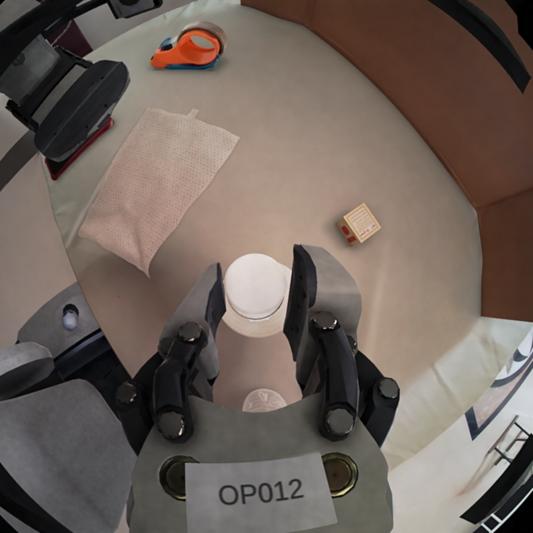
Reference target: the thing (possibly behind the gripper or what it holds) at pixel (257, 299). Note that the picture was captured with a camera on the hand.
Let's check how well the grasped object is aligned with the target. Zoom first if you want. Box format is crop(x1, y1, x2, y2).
crop(210, 240, 320, 350)
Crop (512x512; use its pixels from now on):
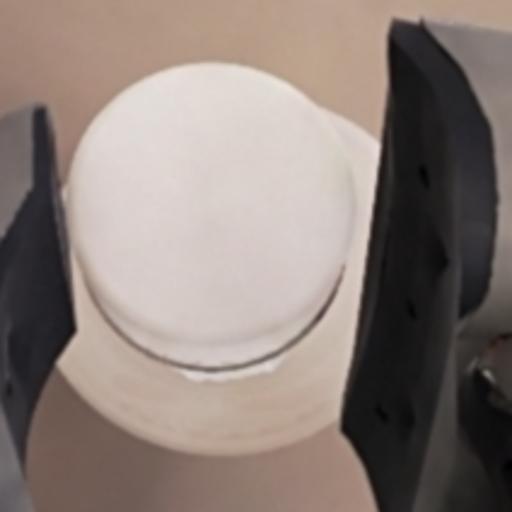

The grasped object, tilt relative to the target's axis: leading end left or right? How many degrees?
1 degree right

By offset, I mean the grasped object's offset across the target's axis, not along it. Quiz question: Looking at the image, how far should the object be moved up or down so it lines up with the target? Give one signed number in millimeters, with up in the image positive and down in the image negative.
-5.2 mm

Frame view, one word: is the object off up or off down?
up

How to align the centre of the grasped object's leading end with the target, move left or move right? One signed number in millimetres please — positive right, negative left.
1.0

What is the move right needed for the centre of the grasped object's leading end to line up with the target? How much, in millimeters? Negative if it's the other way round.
1.0

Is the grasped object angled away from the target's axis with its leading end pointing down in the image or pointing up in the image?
down

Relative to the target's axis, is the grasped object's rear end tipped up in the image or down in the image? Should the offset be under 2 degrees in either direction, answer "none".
up
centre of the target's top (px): (220, 279)
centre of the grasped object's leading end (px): (212, 239)
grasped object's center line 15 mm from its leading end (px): (209, 209)
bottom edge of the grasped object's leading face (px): (212, 374)
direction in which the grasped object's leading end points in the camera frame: [-0.02, 0.30, 0.95]
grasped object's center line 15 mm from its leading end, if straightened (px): (212, 242)
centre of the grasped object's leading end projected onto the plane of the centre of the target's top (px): (212, 237)
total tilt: 13 degrees
